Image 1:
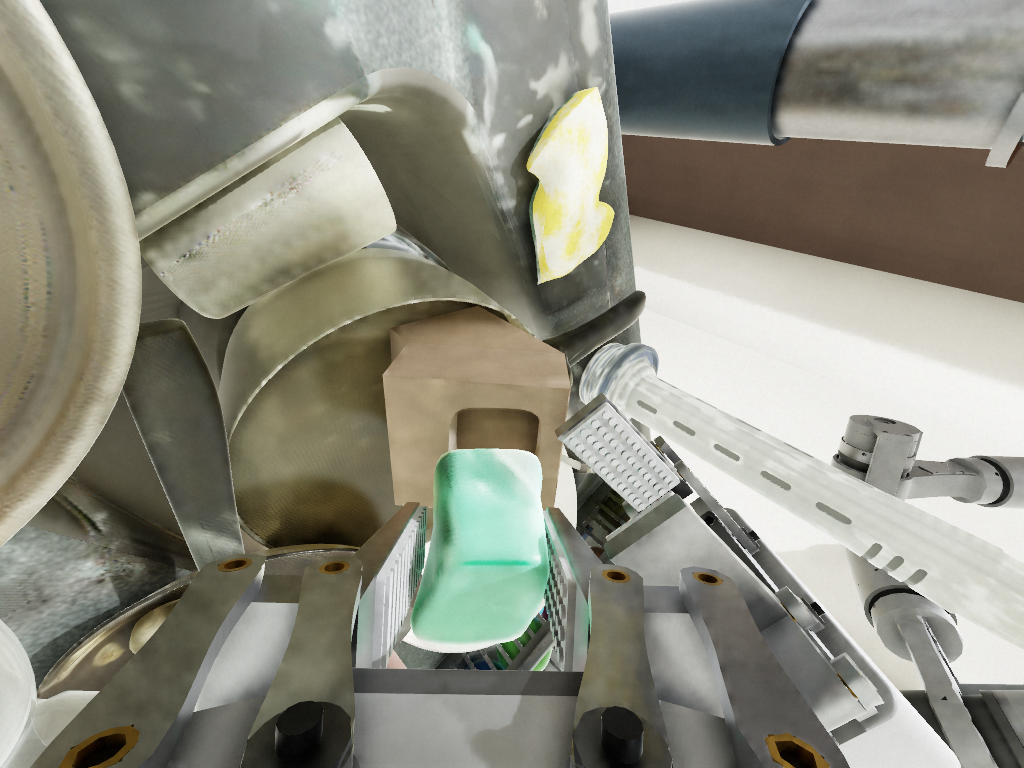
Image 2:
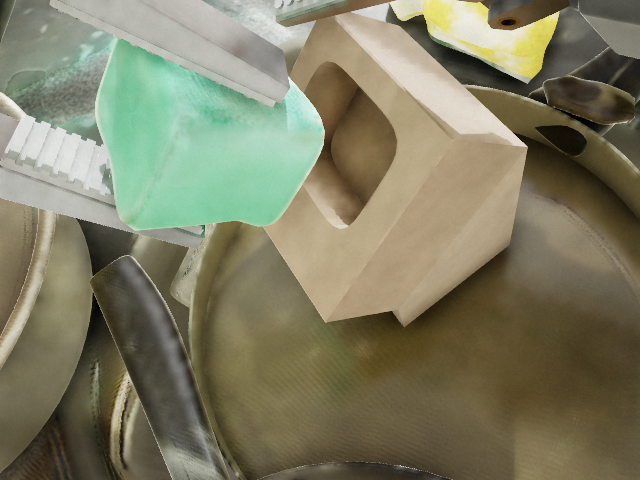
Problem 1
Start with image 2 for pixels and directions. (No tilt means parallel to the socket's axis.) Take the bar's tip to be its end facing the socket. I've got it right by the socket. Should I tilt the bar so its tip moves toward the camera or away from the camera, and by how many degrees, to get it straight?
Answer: Tip toward the camera, 5°
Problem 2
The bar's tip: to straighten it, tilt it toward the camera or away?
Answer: Toward, by 5°.
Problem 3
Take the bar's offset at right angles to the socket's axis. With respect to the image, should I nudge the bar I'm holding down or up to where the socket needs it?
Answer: down
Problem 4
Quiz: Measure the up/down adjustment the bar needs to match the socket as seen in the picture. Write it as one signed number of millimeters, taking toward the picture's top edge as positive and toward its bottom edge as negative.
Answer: -1 mm
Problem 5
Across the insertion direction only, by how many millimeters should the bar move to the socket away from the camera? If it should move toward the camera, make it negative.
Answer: -1 mm
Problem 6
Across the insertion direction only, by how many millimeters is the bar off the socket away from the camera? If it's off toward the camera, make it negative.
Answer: +1 mm
